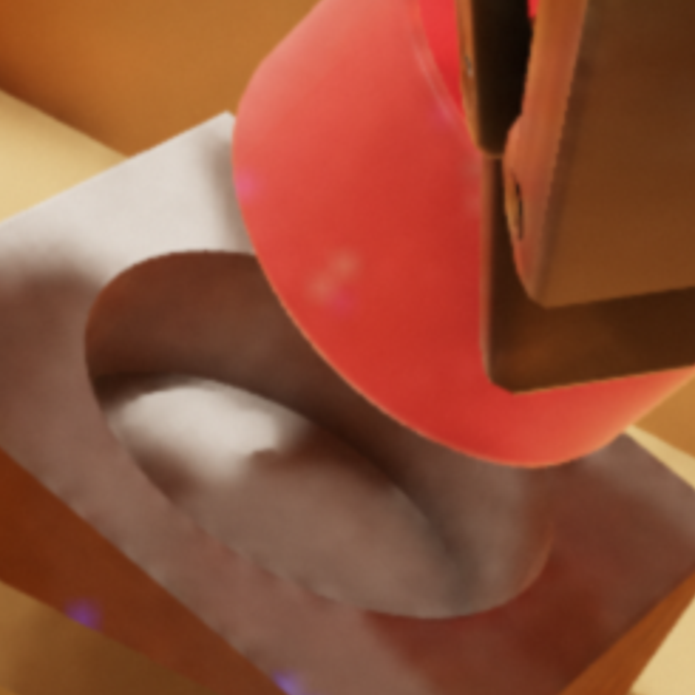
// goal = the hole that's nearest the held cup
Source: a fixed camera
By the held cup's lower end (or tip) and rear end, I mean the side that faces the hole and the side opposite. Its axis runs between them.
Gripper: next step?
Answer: Tilt the held cup's rear end 13° left and 7° away from the camera, pivoting on its lower end. Then push it straight in.
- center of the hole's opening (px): (323, 425)
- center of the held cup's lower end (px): (426, 258)
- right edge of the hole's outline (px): (546, 561)
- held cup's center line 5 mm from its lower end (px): (456, 232)
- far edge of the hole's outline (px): (393, 309)
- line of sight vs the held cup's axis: 54°
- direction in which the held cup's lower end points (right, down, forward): [-0.59, 0.56, 0.58]
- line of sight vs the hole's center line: 56°
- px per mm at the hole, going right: 9.4
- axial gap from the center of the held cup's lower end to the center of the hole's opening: 24.1 mm
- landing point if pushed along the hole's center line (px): (324, 426)
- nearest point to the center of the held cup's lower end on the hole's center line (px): (425, 258)
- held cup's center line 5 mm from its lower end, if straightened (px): (448, 222)
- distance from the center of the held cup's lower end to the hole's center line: 0.2 mm
